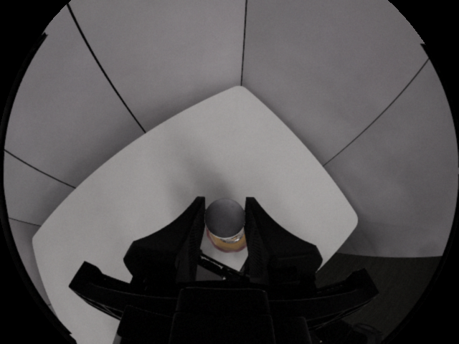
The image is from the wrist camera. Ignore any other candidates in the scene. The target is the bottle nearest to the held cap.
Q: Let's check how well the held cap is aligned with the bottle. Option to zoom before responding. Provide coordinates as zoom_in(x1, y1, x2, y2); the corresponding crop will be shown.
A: zoom_in(180, 170, 280, 270)
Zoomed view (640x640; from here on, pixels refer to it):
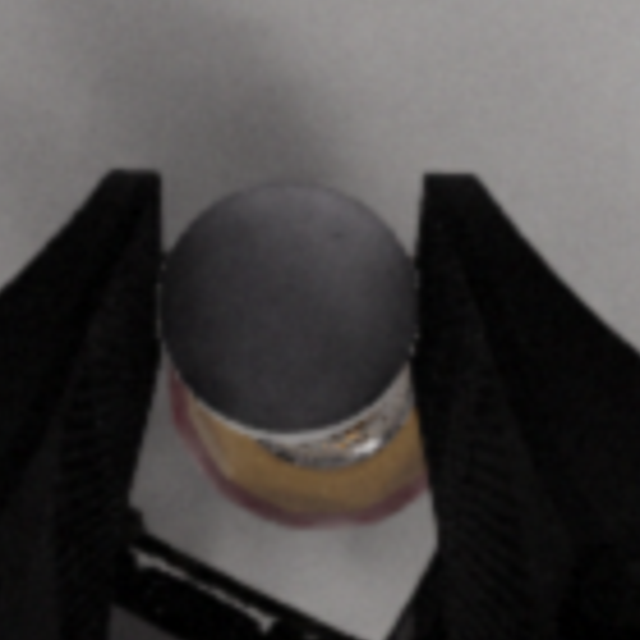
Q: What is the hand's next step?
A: Swing the held cap's tail end 8° toward the bottom of the picture, pivoting on its lower end. Move the held cap 4.4 mm right and 5.9 mm toward the bottom of the picture. Then slide it straight on.
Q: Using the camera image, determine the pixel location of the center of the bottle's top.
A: (325, 373)
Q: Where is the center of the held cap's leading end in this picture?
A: (290, 323)
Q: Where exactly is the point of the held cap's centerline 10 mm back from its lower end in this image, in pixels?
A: (288, 306)
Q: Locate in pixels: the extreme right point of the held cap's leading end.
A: (412, 322)
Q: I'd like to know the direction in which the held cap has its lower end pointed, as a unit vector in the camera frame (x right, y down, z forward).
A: [0.00, 0.48, 0.88]
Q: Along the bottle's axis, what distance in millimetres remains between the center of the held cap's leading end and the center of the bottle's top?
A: Unclear when looking along the axis: about 20 to 37 mm. A look from the side would help.
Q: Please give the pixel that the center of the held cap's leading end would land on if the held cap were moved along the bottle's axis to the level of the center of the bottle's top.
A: (295, 334)
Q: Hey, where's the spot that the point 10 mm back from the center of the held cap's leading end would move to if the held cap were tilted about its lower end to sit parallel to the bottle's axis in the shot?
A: (288, 317)
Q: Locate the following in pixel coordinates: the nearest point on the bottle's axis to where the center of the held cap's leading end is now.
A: (326, 370)
